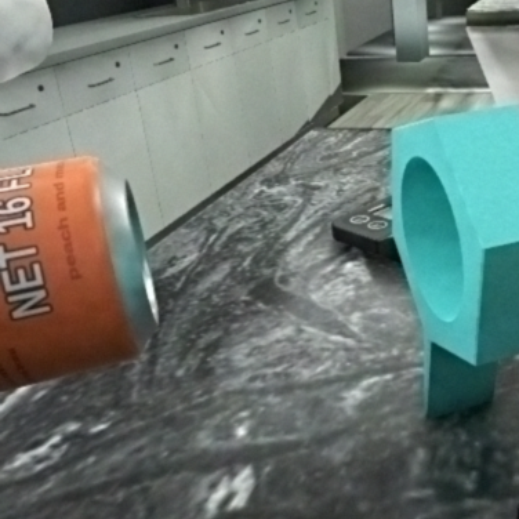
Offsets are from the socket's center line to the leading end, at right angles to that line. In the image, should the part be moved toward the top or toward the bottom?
Bottom

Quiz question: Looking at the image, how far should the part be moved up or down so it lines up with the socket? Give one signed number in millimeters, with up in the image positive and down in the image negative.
-16 mm

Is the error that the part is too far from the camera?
No

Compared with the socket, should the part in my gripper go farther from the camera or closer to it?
It should go farther from the camera.

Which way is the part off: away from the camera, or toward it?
toward
